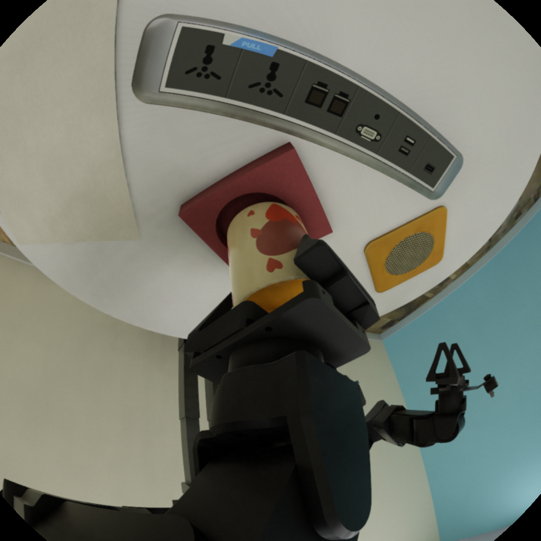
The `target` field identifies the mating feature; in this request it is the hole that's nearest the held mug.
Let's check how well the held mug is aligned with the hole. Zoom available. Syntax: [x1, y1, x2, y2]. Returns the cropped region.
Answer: [190, 150, 390, 350]
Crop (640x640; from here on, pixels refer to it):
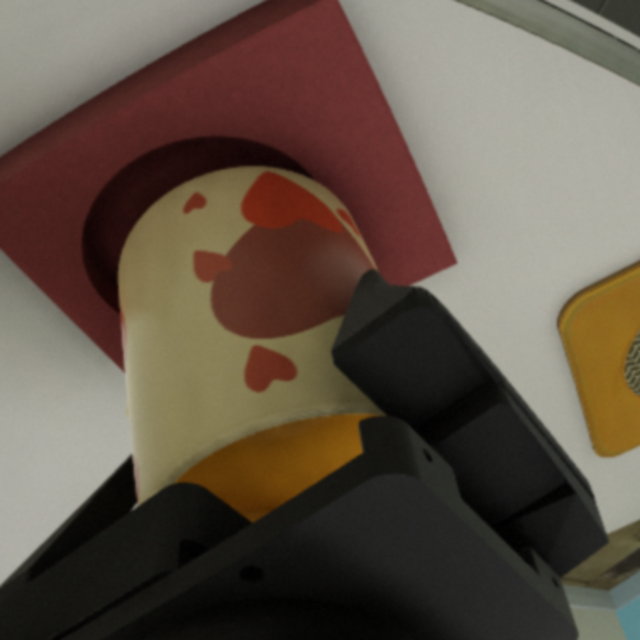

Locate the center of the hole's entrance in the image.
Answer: (207, 245)

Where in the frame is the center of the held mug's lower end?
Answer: (239, 265)

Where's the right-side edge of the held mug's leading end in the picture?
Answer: (354, 240)

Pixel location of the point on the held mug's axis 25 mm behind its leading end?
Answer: (253, 316)

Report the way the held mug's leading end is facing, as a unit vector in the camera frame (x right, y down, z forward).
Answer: [-0.19, -0.74, 0.65]

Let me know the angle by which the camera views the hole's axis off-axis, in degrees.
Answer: 38

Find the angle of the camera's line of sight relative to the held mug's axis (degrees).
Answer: 41

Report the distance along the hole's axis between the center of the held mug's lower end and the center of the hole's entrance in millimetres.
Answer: 2 mm

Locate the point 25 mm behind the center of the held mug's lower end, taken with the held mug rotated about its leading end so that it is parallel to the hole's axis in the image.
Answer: (250, 316)

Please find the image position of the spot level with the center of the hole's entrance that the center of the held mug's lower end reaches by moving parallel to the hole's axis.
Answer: (238, 261)

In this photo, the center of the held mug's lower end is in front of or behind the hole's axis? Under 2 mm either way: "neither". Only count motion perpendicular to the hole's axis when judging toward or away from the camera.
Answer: behind

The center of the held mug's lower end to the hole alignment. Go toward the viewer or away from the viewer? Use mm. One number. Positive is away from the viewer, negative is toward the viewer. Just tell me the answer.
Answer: -9

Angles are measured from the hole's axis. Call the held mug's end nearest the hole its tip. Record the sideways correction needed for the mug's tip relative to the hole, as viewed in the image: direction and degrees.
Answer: Right, 2°

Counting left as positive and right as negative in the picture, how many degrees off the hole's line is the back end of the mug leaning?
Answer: -2°
